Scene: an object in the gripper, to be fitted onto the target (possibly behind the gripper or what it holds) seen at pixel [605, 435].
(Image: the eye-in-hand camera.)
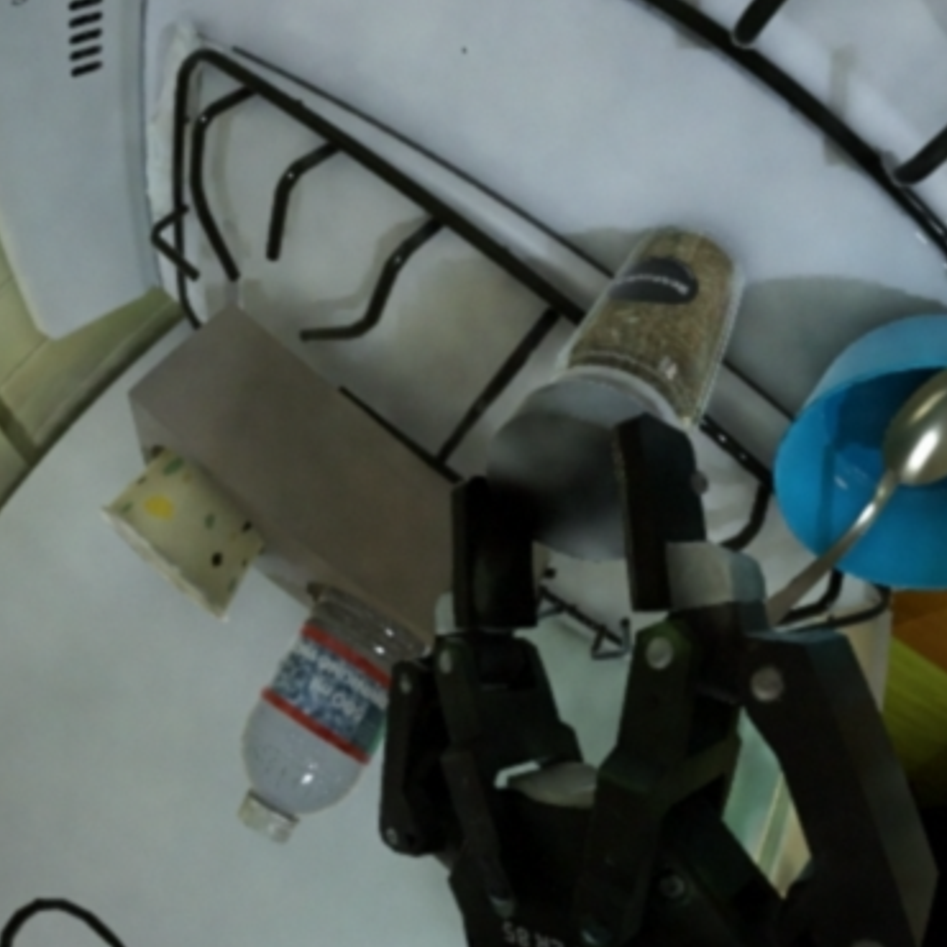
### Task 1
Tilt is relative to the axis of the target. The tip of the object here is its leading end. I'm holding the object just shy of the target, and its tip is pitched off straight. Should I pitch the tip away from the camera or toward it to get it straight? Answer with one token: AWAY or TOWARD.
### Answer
TOWARD
